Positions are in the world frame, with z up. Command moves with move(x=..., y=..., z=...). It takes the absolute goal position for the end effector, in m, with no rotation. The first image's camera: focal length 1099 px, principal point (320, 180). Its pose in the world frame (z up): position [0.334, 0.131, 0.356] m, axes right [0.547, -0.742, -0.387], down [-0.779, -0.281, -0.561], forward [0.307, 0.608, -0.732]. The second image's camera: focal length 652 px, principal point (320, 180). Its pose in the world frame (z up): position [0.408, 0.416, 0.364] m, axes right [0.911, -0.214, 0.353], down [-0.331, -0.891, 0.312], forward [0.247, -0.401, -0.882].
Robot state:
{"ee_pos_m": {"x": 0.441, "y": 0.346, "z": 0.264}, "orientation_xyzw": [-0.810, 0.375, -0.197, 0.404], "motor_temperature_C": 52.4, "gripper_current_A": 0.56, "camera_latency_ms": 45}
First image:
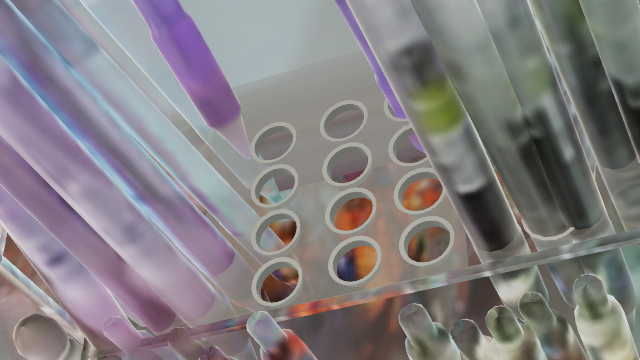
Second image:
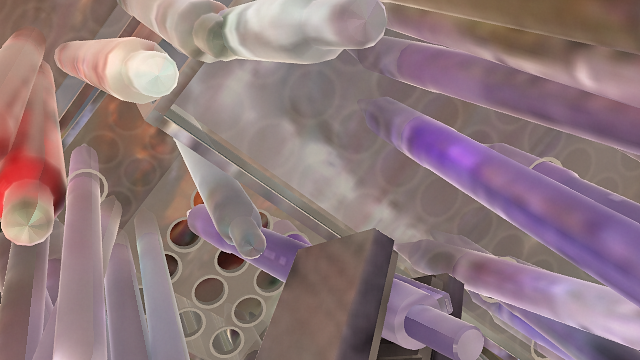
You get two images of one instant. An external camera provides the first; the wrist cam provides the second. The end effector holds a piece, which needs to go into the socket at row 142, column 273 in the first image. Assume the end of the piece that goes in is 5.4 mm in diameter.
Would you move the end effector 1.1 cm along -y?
move(x=0.441, y=0.335, z=0.264)
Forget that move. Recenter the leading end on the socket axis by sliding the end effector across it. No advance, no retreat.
move(x=0.450, y=0.346, z=0.264)
